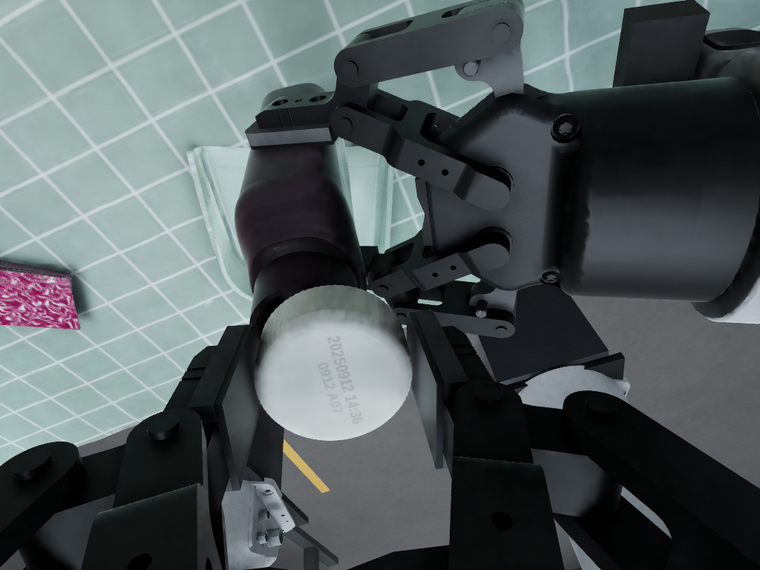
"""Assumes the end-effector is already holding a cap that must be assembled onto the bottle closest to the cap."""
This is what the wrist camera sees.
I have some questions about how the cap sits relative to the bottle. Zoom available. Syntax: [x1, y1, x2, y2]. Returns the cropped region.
[170, 180, 490, 500]
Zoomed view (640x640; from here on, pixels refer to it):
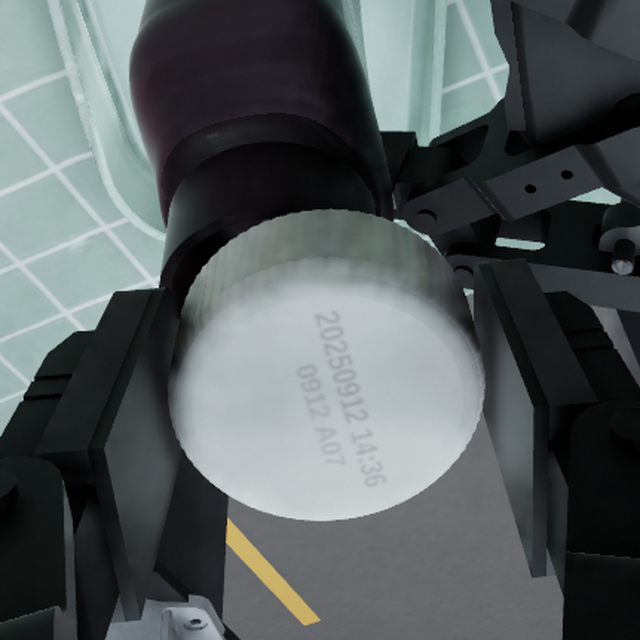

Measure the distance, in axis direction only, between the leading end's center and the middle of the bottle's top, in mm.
12.9 mm

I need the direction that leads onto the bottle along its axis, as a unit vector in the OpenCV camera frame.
[-0.12, -0.63, 0.77]

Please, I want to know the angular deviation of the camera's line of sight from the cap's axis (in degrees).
34°

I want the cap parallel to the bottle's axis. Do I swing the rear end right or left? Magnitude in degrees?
Right, 1°

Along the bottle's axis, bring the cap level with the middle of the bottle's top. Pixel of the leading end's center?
[324, 275]

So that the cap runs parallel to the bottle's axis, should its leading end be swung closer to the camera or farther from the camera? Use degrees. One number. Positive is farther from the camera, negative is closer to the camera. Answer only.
-13

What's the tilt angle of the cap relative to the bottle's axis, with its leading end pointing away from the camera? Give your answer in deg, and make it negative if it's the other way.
13

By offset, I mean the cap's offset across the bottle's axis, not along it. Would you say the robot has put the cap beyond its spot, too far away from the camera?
No

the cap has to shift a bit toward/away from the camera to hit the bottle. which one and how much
away, 4.1 mm

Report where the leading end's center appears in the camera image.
[327, 337]

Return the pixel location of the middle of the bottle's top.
[273, 296]

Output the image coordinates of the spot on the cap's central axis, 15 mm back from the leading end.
[330, 403]

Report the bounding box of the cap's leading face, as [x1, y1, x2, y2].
[180, 207, 470, 450]
